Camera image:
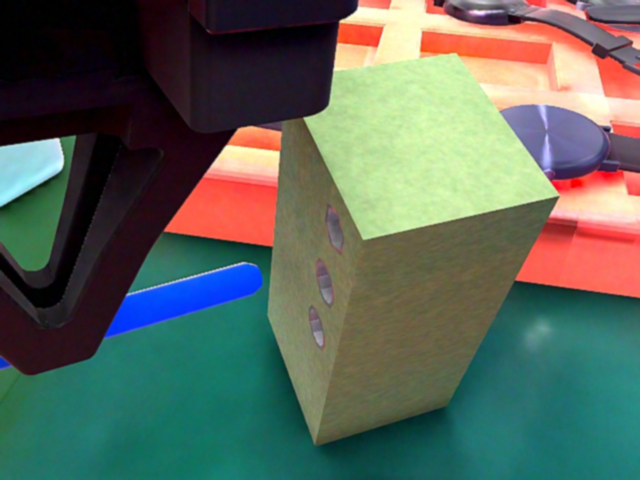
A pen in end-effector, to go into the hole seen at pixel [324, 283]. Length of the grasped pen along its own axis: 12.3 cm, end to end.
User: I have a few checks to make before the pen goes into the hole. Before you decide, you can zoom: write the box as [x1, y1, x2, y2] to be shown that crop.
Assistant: [120, 130, 400, 410]
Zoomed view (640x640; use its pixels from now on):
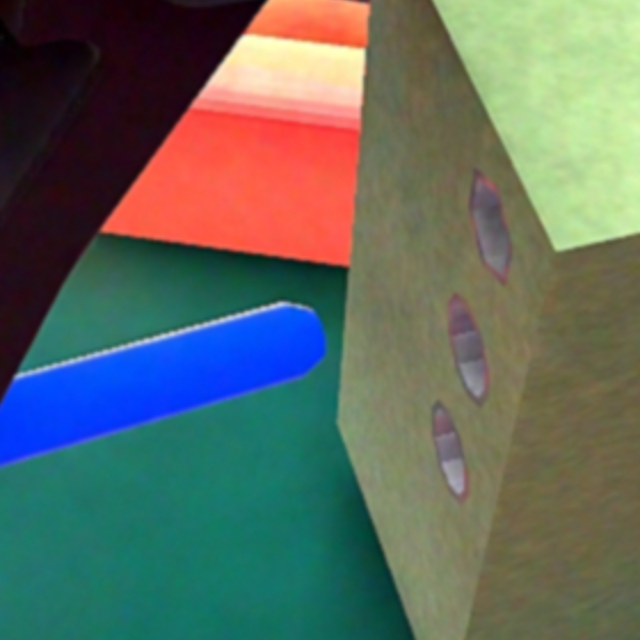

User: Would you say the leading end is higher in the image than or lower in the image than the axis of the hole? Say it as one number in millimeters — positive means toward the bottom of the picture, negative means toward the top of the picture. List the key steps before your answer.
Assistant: Leading end at (314, 333), hole at (467, 350)
Gap along the axis ≈ 12.5 mm
Pushed straight in, it lands at (429, 306)
Its miss has a component of 50.7 px toward the top of the picture
Scale that way ≈ 9.84 px/mm
Offset = 50.7 / 9.84 = 5.2 mm
Final answer: -5.2

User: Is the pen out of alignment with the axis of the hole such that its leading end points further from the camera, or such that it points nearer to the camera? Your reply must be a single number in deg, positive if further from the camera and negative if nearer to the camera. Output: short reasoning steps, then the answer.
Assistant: If it were straight, the pen would be seen about 79° from end-on
It's seen about 71° from end-on
Its tail end leans 79 - 71 = 8° nearer to the camera, so its leading end points further from the camera
Final answer: 8

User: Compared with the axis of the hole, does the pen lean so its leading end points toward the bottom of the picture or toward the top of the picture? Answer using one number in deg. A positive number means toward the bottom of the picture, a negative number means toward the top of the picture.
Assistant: -3

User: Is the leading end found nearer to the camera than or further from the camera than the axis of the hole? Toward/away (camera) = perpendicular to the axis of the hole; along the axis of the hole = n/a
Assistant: further

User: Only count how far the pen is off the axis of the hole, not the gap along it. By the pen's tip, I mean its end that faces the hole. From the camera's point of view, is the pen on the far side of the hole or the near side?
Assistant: The far side
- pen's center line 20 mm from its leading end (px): (127, 386)
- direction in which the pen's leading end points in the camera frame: [0.87, -0.24, 0.42]
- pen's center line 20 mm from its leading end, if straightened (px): (120, 378)
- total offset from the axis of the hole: 11.5 mm
